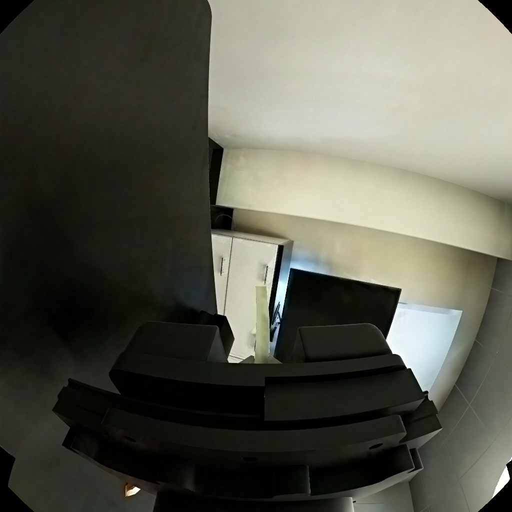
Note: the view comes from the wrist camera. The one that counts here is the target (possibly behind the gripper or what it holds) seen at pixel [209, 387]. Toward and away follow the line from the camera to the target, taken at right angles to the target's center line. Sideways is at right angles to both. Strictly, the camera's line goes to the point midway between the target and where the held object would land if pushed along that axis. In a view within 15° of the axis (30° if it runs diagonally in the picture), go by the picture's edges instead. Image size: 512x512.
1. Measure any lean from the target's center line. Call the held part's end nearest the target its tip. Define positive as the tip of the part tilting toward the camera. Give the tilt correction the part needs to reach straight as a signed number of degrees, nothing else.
-6
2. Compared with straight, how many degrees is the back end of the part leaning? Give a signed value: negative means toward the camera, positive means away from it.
+6°
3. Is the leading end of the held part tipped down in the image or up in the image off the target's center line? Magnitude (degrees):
down, 13 deg
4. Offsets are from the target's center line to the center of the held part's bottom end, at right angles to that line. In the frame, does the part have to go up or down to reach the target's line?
It has to go down in the frame.
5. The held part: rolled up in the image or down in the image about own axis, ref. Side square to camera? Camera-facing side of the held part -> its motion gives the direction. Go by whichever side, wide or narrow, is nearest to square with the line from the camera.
up
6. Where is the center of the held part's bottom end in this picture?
(255, 349)
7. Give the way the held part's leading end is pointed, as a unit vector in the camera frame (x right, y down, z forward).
[-1.00, 0.00, 0.03]
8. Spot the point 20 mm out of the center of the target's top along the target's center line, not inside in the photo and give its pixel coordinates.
(230, 394)
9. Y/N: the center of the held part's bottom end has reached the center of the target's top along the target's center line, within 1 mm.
no
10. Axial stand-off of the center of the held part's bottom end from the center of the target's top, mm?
32.5 mm
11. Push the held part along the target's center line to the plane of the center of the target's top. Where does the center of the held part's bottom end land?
(220, 340)
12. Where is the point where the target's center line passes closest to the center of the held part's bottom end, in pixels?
(243, 398)
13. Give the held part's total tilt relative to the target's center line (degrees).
14 deg
